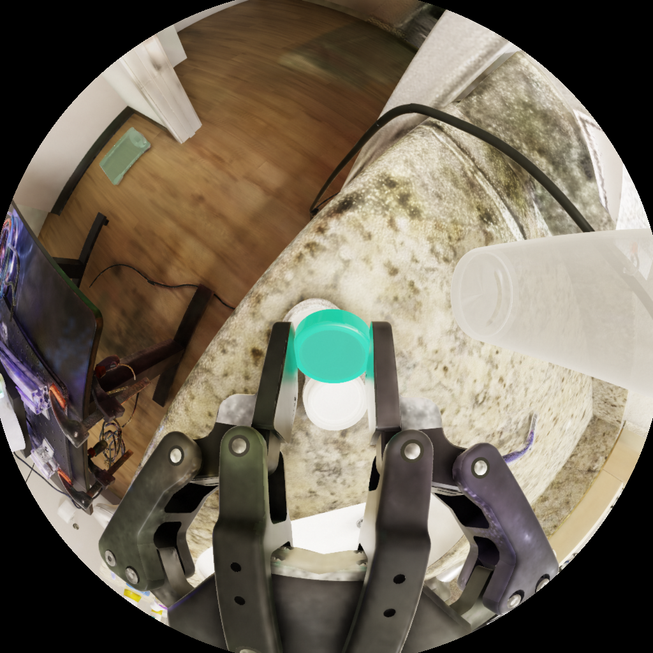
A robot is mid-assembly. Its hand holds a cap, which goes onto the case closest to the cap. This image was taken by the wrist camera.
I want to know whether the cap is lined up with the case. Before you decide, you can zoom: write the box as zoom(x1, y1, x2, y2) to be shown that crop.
zoom(260, 250, 400, 390)
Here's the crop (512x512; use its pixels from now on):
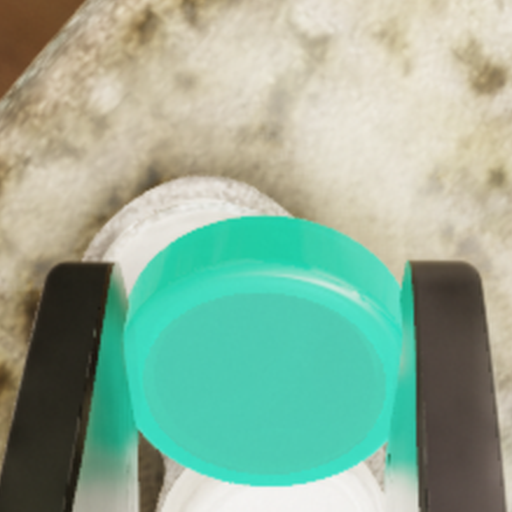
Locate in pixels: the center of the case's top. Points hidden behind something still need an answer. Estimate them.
[206, 316]
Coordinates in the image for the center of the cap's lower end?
[267, 339]
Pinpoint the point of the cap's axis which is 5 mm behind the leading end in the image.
[265, 368]
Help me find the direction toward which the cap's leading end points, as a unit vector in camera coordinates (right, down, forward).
[0.06, -0.56, 0.83]
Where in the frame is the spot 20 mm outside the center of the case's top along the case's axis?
[225, 355]
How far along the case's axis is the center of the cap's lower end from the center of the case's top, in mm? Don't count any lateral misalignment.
Hard to tell when looking along the axis: about 1 to 13 mm. A side view would help.
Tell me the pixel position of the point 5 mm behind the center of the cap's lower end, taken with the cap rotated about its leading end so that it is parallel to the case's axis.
[275, 349]
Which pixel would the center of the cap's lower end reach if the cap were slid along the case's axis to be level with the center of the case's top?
[253, 321]
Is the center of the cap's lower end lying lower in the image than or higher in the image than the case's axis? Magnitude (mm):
lower, 0.7 mm
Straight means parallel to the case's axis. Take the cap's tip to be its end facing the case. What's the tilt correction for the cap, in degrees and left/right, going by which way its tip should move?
11° left
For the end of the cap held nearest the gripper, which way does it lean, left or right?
left
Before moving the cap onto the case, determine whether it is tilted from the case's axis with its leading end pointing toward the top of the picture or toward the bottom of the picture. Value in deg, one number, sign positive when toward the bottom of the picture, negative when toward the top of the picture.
-26
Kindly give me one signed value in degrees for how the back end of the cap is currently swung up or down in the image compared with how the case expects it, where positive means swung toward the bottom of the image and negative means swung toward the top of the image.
+26°
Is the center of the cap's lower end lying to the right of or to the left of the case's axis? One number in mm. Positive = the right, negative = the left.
5.6
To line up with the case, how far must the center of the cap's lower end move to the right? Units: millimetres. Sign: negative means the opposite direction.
-5.6
